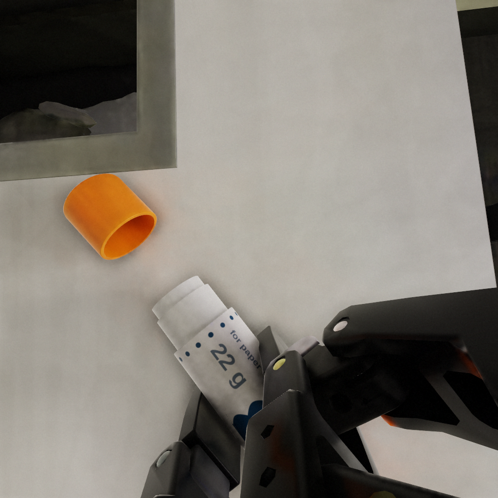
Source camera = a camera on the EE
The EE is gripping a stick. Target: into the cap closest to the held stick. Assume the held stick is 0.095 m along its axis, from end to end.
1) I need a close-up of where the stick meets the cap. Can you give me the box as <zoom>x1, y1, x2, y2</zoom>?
<zoom>10, 200, 290, 480</zoom>
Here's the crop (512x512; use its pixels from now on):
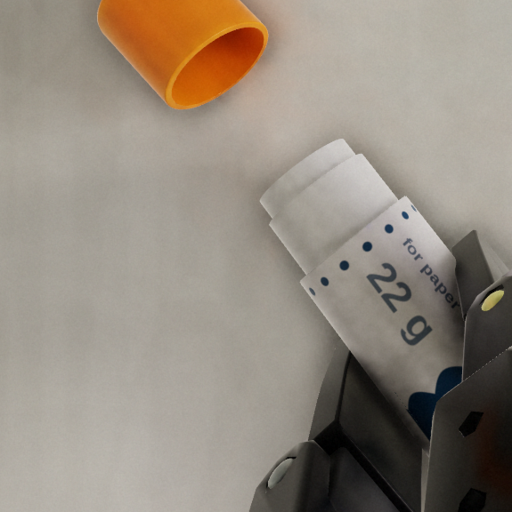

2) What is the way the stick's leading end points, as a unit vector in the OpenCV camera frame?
[-0.63, -0.77, 0.13]

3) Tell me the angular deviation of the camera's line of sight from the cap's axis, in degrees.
65

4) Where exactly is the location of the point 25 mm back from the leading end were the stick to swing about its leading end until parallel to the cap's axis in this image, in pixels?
(384, 257)

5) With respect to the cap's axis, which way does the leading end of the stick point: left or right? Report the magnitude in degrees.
6° right

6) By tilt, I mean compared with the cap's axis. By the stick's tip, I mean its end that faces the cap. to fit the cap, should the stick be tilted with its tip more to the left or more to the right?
left

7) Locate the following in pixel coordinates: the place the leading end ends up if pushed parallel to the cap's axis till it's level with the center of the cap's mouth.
(207, 68)

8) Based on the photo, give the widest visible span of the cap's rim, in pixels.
112

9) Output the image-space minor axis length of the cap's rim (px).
47

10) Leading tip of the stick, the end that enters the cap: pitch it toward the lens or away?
Away

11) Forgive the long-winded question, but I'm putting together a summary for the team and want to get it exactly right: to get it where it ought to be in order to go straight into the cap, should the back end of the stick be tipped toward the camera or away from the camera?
Toward

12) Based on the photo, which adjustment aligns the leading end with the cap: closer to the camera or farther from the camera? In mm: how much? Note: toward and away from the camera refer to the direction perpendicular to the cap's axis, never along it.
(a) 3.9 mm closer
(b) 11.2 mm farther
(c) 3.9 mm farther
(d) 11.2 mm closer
c

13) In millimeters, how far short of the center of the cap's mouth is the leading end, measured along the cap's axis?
31.6 mm

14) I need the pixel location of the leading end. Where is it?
(303, 170)

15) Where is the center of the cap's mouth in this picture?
(220, 67)
